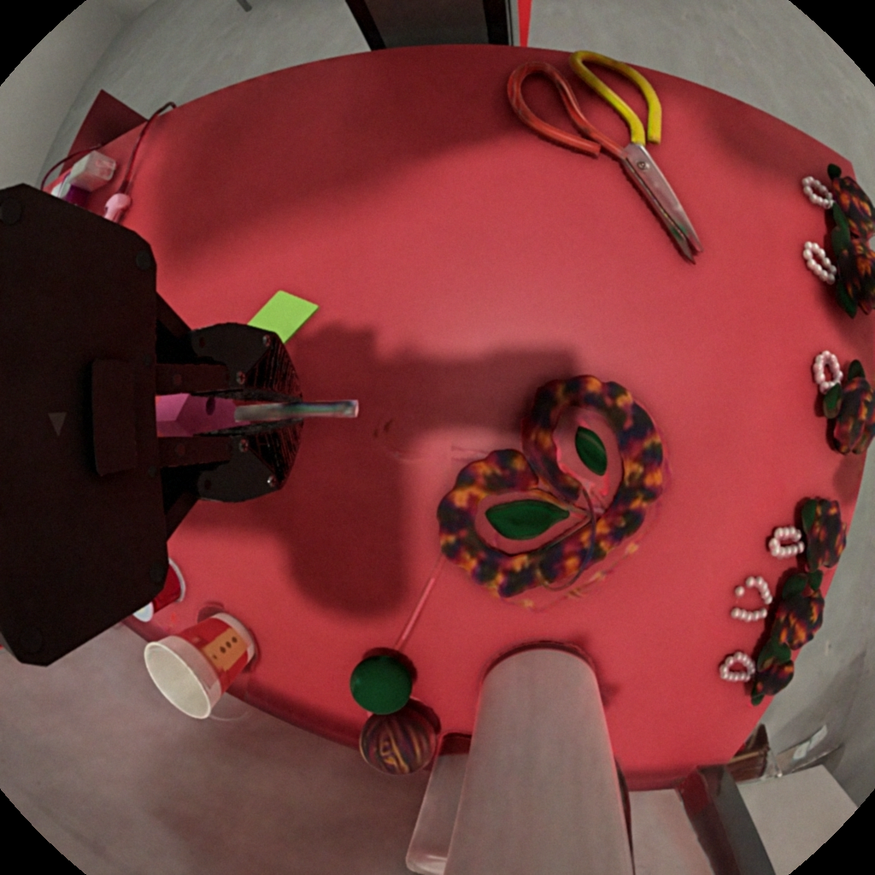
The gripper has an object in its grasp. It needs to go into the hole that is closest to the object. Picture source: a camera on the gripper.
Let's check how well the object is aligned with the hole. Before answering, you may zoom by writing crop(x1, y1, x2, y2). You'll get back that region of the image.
crop(200, 360, 300, 460)
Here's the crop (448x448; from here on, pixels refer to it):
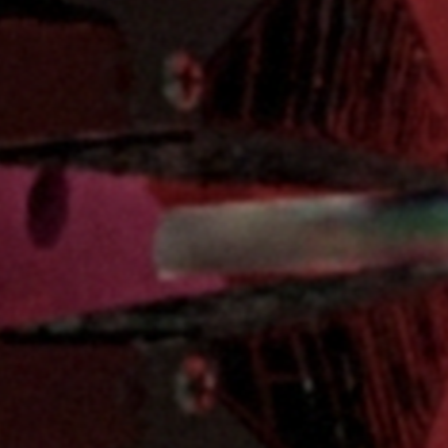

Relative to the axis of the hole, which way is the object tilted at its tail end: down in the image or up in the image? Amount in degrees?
1° up

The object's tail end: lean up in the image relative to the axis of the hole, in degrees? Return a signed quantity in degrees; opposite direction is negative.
1

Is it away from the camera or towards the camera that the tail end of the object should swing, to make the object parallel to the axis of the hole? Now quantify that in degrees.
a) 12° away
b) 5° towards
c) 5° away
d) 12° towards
b

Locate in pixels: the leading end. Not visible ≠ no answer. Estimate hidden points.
(166, 243)

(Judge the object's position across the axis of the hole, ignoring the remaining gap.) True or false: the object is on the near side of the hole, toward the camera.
True

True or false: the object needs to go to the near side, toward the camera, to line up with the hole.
False

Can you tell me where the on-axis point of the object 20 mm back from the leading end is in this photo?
(297, 236)

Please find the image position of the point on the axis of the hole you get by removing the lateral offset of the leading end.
(173, 199)

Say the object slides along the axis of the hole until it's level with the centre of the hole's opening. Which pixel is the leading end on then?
(40, 247)

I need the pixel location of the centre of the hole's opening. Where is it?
(48, 205)

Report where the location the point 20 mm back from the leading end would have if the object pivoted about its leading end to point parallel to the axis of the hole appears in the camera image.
(289, 239)

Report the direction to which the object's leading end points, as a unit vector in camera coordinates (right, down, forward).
[-0.99, 0.02, 0.10]
